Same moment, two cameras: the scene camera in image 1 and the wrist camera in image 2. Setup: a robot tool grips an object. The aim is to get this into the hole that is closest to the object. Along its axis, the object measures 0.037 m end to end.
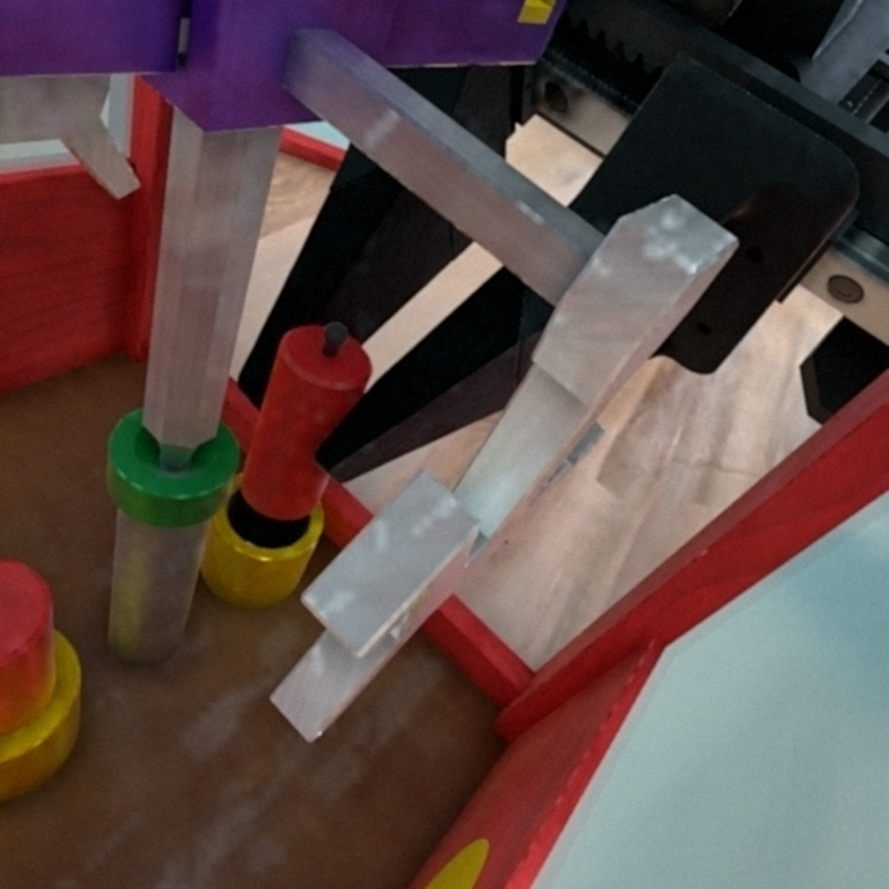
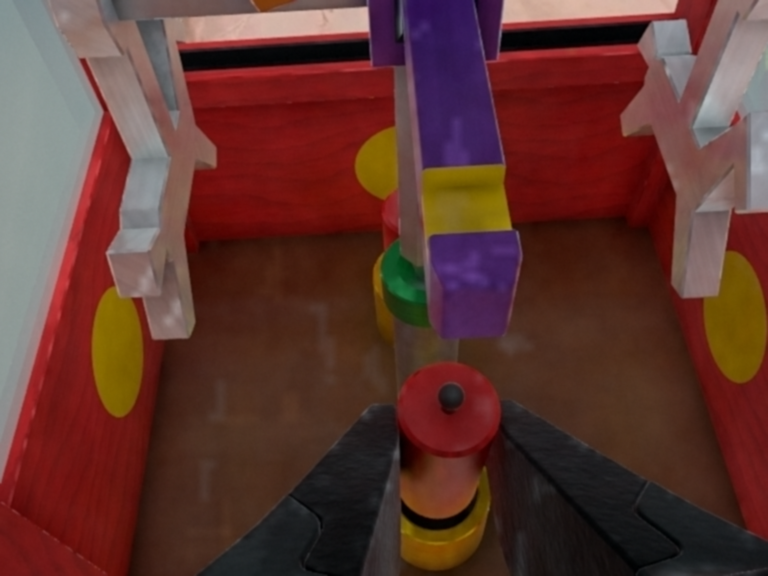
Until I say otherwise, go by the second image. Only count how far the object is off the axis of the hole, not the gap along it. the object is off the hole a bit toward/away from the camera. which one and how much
toward, 0.6 mm
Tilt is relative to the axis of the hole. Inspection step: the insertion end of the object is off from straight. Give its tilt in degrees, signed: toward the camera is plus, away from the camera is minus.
-3°
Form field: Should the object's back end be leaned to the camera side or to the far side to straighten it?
The back end should be leaned 3° to the far side.
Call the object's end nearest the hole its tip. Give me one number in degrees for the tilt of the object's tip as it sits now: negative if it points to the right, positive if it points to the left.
+2°
